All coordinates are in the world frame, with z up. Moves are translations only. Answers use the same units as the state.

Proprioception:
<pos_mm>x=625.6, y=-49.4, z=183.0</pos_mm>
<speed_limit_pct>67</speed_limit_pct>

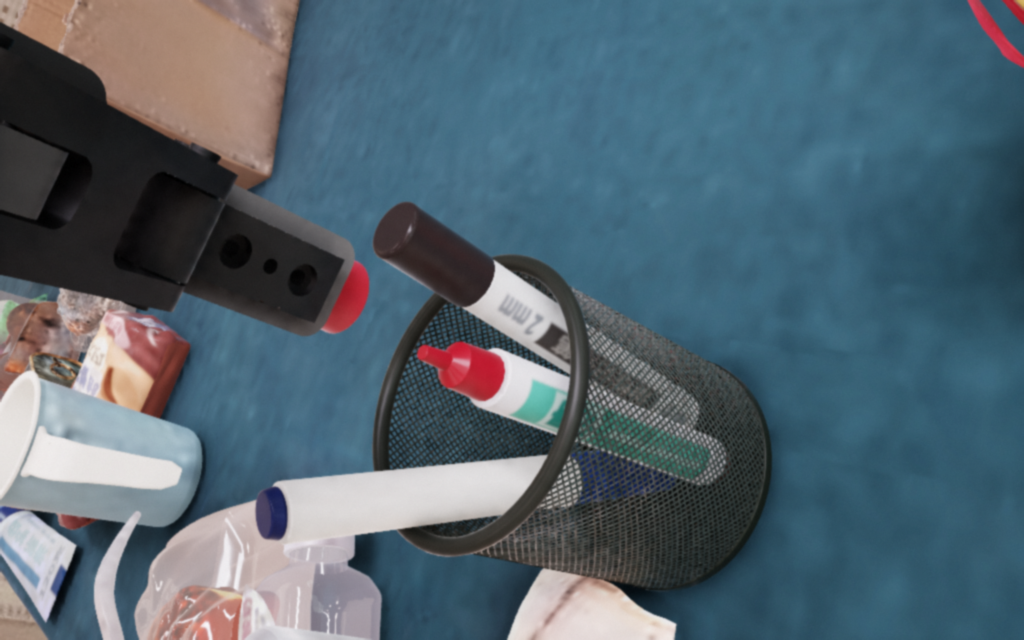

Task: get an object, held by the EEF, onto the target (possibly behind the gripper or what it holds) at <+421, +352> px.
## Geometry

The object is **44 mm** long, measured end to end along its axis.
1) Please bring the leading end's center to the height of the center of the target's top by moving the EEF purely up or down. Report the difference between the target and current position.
x=0.0, y=0.0, z=-27.7

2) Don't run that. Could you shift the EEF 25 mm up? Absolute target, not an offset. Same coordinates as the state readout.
x=625.6, y=-49.4, z=208.0
